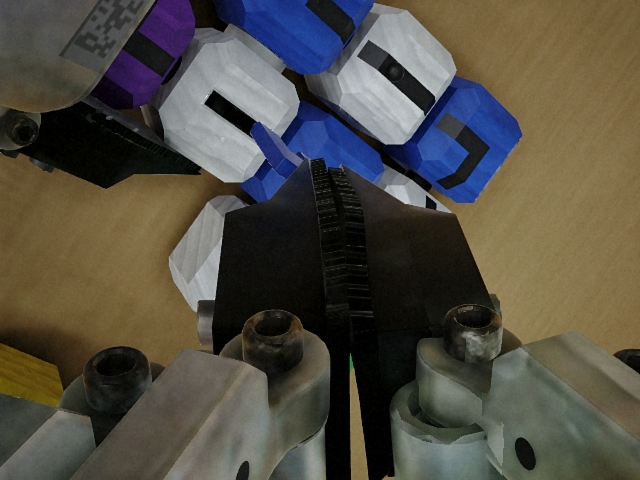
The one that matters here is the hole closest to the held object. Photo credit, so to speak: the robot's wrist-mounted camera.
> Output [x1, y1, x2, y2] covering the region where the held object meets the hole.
[120, 0, 330, 210]
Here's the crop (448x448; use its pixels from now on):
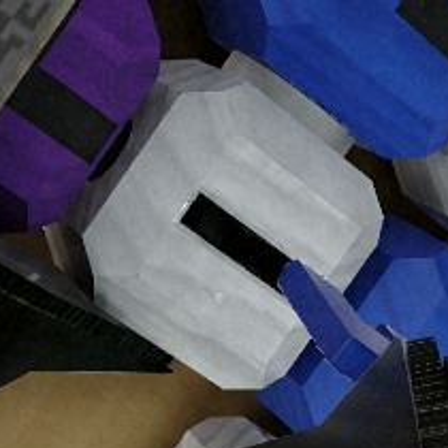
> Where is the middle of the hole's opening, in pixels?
[251, 251]
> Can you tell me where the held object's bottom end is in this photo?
[342, 307]
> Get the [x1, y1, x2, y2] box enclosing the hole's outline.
[180, 192, 318, 307]
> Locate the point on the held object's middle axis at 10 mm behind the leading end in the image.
[371, 346]
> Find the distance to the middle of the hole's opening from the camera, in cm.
17.8 cm
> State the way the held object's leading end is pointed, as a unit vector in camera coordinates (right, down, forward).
[-0.29, -0.45, 0.84]
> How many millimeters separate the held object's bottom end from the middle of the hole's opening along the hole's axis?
28 mm
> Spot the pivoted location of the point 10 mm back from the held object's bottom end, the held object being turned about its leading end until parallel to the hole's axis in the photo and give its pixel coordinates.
[386, 337]
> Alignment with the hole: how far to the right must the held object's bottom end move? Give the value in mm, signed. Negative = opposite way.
1
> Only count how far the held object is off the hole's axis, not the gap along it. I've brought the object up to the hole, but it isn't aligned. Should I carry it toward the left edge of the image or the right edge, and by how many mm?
The right edge, 1 mm
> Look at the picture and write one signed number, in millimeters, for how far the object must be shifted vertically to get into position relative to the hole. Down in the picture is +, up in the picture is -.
+1 mm
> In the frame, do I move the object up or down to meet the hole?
down
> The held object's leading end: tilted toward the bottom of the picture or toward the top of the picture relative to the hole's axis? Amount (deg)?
Up, 4 deg
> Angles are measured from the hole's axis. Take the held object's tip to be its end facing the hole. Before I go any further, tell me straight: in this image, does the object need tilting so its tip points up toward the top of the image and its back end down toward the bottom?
No
